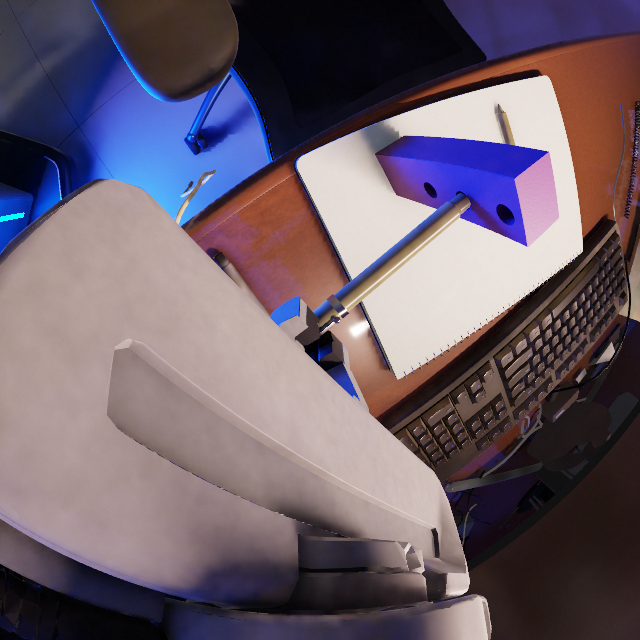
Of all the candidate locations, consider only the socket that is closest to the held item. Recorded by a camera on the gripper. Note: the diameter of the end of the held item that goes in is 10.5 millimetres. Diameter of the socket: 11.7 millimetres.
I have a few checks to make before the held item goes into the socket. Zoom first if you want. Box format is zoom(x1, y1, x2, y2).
zoom(410, 150, 510, 250)
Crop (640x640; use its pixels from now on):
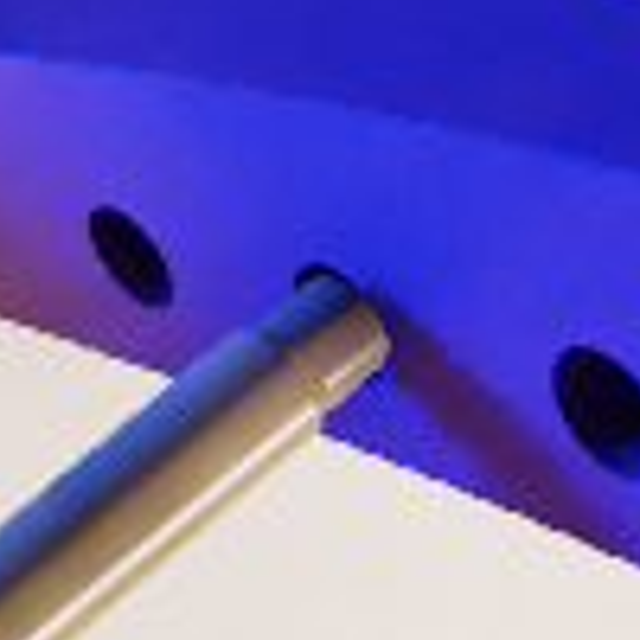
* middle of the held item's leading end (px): (351, 318)
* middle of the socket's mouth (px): (343, 322)
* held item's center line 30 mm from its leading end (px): (102, 527)
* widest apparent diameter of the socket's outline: 141 px
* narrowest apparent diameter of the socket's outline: 68 px
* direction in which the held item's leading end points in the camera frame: [0.76, -0.64, -0.07]
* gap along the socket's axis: 1.4 mm
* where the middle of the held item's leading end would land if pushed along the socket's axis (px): (363, 309)
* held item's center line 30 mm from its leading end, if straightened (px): (94, 511)
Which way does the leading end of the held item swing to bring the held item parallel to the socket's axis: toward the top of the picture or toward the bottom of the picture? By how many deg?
down, 3°
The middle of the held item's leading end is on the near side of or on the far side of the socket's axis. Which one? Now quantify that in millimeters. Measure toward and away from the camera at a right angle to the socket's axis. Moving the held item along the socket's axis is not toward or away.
near side, 4.0 mm
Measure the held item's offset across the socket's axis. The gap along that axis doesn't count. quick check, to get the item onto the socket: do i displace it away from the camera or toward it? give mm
away from the camera, 4.0 mm
